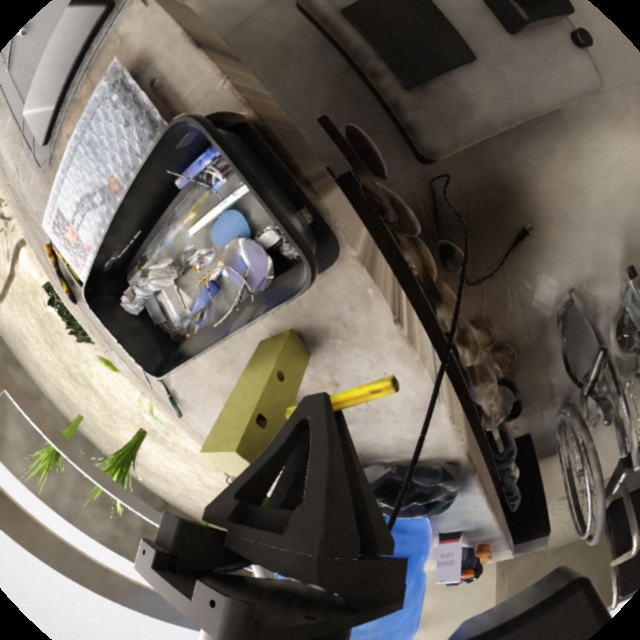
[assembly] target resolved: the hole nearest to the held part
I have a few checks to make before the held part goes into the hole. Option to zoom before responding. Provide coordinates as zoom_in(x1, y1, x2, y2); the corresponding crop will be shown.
zoom_in(220, 370, 320, 470)
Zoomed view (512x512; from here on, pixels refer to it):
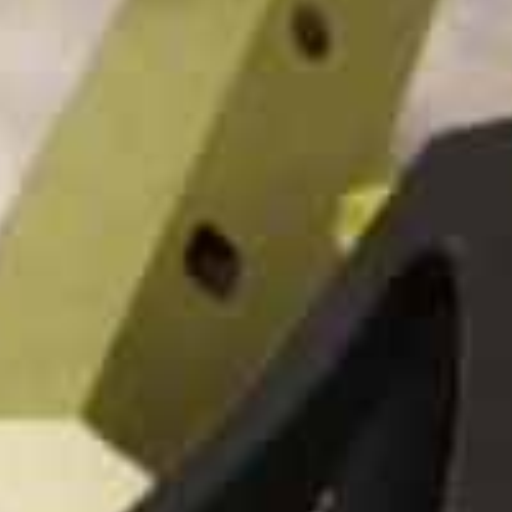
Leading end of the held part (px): (354, 233)
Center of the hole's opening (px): (212, 262)
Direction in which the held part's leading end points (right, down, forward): [-0.81, 0.39, 0.44]
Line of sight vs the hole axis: 46.4 degrees
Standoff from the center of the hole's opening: 20.8 mm
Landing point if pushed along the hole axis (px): (213, 257)
